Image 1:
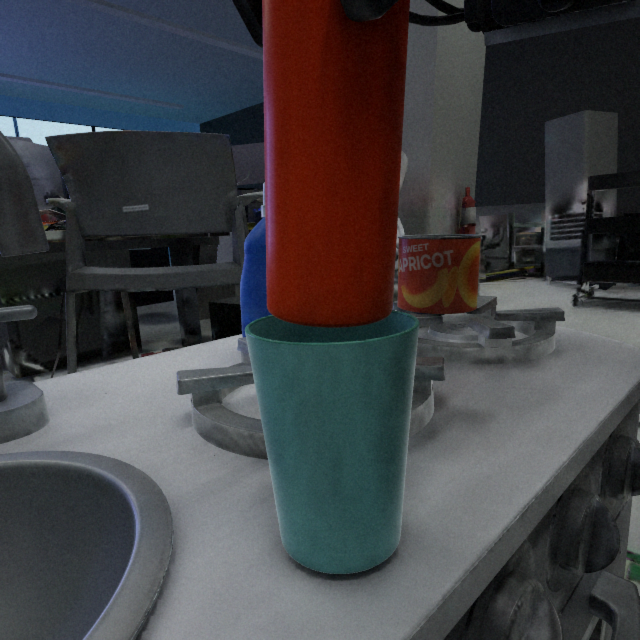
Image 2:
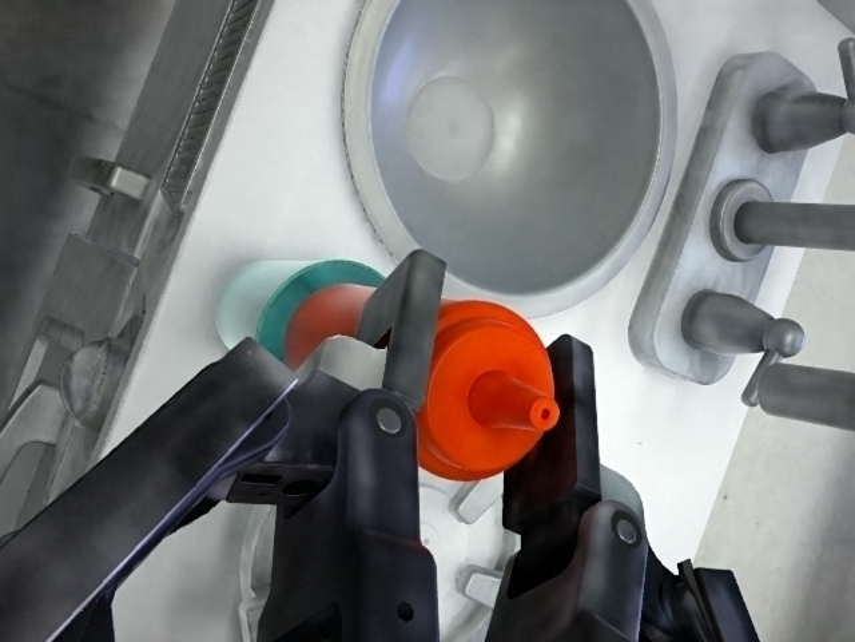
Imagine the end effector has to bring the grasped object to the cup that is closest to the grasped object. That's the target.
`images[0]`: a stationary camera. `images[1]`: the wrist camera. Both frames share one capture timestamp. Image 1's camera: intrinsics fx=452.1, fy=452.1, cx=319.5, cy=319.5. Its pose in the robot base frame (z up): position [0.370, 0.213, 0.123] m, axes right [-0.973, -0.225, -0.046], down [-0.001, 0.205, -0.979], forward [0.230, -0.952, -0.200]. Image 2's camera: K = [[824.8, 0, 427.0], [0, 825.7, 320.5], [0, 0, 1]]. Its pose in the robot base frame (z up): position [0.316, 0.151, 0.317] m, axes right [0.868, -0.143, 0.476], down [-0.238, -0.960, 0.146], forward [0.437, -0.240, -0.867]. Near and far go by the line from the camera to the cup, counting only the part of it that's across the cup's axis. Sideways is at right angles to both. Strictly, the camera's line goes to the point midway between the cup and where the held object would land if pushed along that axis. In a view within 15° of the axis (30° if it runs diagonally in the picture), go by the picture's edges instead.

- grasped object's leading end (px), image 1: (329, 309)
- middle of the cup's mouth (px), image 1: (331, 322)
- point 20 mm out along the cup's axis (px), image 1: (328, 250)
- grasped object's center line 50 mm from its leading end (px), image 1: (333, 115)
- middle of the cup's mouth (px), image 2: (336, 343)
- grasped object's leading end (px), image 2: (342, 344)
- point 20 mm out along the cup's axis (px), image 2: (365, 356)
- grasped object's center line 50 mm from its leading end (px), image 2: (406, 367)
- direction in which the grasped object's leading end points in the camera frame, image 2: [-0.39, -0.08, 0.92]
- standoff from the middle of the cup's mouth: 3.7 mm
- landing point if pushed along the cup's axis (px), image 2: (337, 342)
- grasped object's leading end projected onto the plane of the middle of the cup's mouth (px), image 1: (330, 322)
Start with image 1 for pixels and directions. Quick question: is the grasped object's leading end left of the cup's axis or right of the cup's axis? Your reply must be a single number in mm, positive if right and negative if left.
-0.4
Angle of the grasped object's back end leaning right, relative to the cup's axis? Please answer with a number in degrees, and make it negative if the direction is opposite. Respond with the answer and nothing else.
3.5
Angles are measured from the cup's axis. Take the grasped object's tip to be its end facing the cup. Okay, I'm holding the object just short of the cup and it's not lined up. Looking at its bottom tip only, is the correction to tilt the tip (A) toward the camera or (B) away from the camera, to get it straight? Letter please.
A
